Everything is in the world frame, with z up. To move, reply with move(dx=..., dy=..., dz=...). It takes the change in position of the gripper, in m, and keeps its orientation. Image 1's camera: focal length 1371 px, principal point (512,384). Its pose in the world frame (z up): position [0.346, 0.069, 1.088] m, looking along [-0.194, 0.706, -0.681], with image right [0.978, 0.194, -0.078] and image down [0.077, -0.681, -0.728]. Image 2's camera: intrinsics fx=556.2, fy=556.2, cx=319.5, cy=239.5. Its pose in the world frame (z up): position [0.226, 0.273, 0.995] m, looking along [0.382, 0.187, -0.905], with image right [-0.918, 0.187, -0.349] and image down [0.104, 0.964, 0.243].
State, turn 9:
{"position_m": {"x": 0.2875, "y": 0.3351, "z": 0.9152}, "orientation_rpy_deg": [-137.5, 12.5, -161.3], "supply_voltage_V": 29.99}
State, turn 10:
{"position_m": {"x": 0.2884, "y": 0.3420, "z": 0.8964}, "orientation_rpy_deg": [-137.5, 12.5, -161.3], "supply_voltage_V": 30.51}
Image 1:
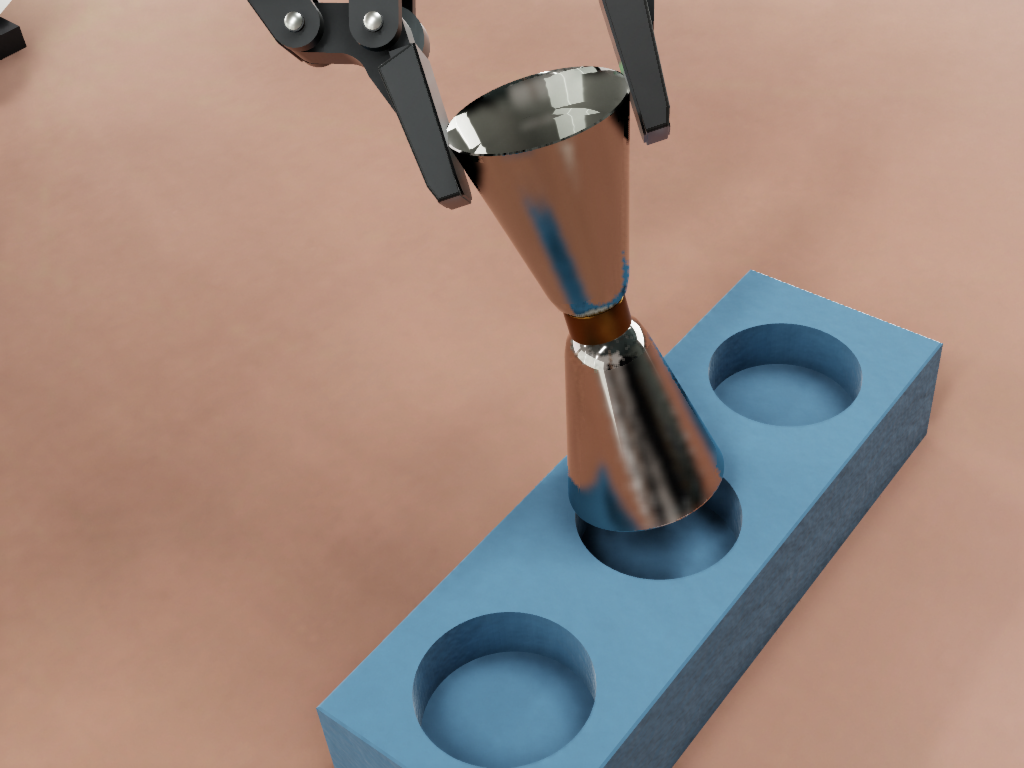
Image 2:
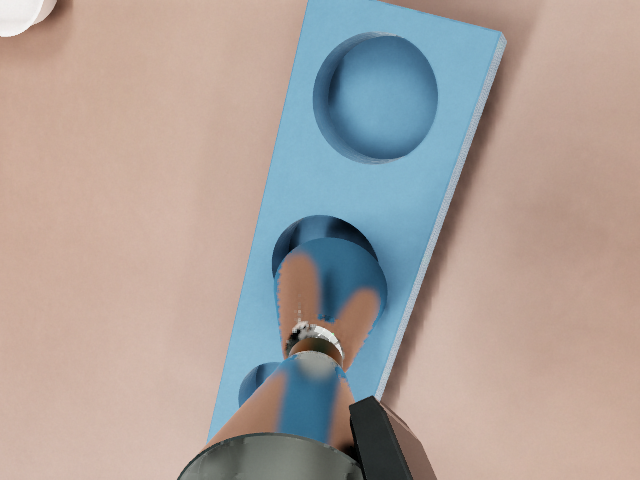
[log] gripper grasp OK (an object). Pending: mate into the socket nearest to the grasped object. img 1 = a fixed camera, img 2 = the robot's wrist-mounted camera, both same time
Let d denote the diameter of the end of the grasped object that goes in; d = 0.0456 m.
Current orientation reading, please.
[-137.5, 12.5, -161.3]
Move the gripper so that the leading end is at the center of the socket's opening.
move(dx=0.0043, dy=-0.0062, dz=-0.0078)
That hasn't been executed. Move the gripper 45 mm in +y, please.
move(dx=0.0000, dy=0.0450, dz=0.0000)
